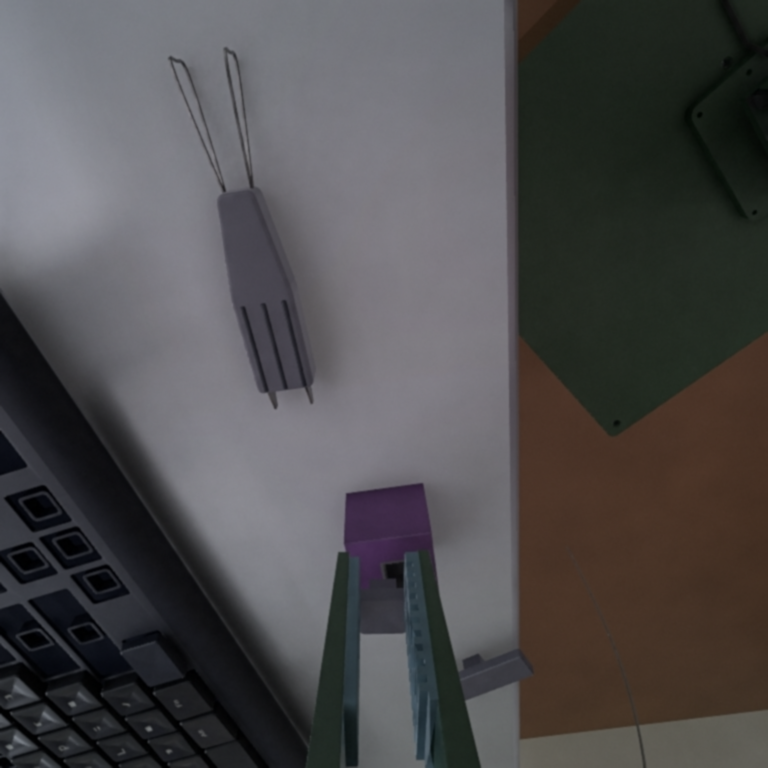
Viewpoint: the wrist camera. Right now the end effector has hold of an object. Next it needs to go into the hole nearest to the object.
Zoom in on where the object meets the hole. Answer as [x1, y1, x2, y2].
[300, 490, 460, 650]
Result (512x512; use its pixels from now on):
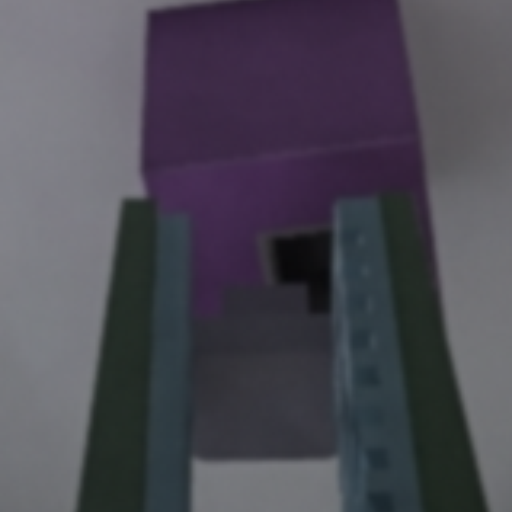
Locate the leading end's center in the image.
(263, 315)
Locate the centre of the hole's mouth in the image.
(335, 274)
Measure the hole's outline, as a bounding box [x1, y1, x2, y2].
[265, 222, 403, 324]
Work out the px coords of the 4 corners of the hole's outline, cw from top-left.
(265, 238), (390, 222), (403, 309), (282, 324)
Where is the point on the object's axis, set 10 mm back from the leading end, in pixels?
(266, 397)
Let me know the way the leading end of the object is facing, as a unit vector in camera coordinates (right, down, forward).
[-0.03, -0.44, 0.90]
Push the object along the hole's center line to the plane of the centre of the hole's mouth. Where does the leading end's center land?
(261, 259)
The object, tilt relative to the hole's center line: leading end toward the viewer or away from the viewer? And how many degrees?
Away, 2 deg
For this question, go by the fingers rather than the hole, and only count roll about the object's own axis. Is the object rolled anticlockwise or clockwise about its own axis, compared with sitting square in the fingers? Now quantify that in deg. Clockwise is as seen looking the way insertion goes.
0 deg
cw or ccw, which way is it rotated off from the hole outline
cw
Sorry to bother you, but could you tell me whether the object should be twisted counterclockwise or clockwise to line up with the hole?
Counterclockwise
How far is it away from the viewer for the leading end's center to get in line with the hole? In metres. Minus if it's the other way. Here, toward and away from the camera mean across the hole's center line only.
0.003
